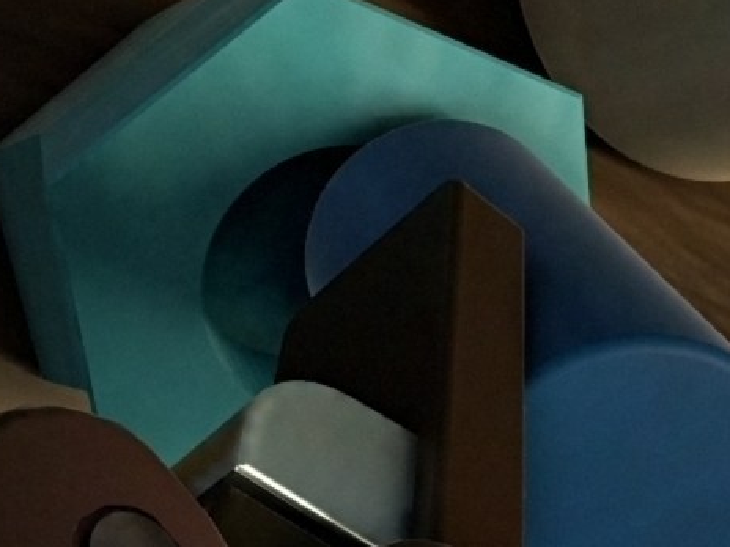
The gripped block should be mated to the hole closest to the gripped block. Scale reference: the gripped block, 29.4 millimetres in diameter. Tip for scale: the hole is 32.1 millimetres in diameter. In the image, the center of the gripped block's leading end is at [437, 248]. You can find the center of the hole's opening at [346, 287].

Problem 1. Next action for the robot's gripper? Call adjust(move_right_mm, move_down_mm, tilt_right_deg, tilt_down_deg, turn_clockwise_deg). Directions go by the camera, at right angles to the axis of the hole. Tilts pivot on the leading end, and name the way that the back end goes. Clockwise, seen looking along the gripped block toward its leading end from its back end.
adjust(-9.5, 4.7, 3, -4, 0)
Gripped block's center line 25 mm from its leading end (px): [496, 338]
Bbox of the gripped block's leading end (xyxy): [303, 117, 566, 370]
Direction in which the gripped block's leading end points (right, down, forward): [-0.22, -0.38, 0.90]
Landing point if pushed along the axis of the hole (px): [428, 240]
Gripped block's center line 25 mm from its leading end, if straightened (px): [511, 317]
